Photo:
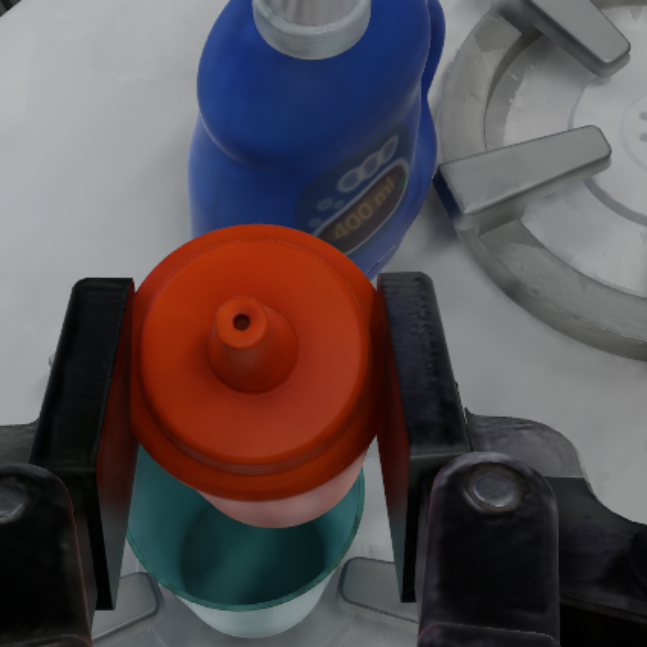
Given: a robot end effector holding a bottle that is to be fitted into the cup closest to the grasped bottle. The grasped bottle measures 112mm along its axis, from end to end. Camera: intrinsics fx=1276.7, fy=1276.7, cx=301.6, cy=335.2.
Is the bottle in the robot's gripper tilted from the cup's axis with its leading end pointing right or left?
Right
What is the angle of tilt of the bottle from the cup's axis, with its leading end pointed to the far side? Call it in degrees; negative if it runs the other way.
12
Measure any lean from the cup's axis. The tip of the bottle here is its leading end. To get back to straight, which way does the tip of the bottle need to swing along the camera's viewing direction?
Toward the camera
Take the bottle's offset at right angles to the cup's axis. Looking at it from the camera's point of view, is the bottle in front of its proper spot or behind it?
behind
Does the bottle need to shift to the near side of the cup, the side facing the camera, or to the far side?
near
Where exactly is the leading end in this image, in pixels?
(274, 435)
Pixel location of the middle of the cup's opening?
(241, 486)
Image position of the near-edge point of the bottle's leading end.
(287, 527)
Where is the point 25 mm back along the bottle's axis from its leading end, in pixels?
(270, 419)
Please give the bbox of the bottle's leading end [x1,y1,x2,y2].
[183, 345, 366, 527]
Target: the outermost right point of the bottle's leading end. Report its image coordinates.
(366, 423)
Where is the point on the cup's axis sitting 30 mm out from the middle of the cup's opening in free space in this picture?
(232, 439)
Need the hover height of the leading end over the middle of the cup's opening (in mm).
12.7 mm
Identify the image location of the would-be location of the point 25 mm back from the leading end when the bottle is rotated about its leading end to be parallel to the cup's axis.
(271, 389)
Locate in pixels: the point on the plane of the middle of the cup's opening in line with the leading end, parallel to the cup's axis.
(276, 455)
